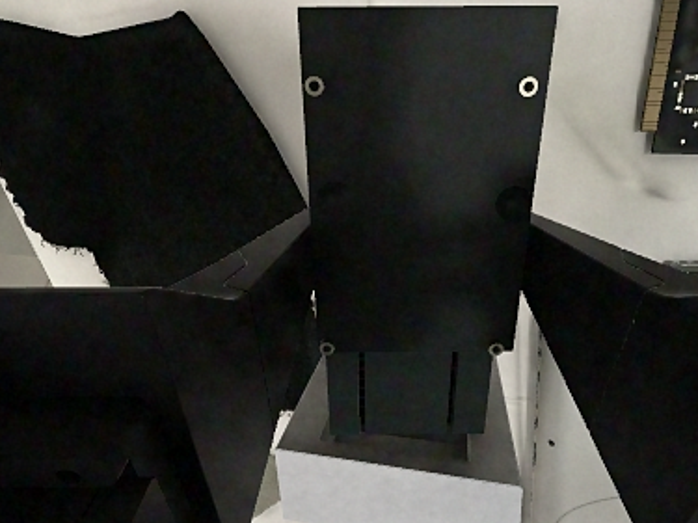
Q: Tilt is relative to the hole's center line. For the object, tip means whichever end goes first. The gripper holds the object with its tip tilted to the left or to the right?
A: The tip is tilted to the left.

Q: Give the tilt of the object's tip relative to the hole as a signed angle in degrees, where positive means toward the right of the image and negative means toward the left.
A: -2.3°

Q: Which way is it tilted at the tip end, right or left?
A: left

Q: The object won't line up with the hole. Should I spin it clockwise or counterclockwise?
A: Spin it 11.6° clockwise.

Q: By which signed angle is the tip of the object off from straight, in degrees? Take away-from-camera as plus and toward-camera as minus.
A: +3.8°

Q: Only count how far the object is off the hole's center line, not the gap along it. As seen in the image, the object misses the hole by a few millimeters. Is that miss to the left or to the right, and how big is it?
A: To the right, 3.6 mm

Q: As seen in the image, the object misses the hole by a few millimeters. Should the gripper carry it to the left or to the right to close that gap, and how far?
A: To the left, 3.6 mm

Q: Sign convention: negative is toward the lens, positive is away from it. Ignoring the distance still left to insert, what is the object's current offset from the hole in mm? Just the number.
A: -5.1
